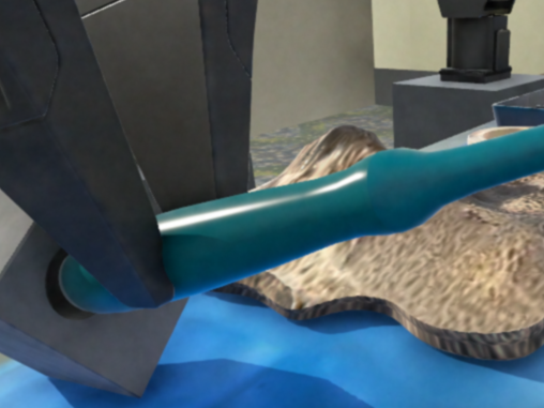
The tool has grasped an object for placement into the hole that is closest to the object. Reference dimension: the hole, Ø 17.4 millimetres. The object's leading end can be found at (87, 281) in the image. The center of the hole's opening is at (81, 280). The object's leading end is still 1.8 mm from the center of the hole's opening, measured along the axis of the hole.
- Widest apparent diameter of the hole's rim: 81 px
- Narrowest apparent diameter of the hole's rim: 67 px
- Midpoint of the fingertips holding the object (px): (190, 283)
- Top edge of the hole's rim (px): (89, 240)
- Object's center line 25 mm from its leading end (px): (154, 261)
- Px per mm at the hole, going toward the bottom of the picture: 4.7
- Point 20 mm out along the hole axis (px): (156, 292)
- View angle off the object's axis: 28.5°
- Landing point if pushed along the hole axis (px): (80, 280)
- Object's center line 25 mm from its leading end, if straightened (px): (182, 297)

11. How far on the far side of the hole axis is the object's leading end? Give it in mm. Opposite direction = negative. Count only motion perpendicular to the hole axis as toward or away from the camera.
0

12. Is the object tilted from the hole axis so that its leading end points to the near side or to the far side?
Far side

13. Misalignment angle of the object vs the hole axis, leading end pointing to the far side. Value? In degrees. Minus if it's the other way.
+17.8

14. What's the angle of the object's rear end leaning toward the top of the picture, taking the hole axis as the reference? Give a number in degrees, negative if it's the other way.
+13.3

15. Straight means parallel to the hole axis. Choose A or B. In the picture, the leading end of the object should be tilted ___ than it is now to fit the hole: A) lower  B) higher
B
